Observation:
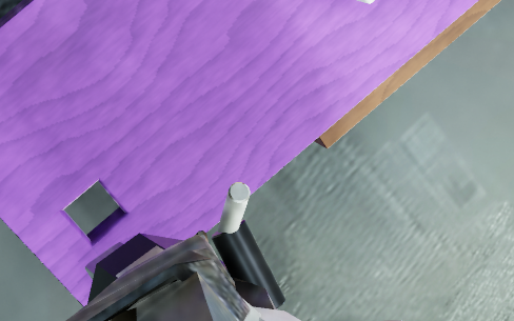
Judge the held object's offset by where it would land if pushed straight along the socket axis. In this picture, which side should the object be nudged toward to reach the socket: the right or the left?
It should be nudged toward the right.

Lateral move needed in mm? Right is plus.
4.0 mm

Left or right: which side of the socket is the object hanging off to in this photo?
left

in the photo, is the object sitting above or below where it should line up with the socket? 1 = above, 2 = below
2

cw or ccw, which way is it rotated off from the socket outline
cw
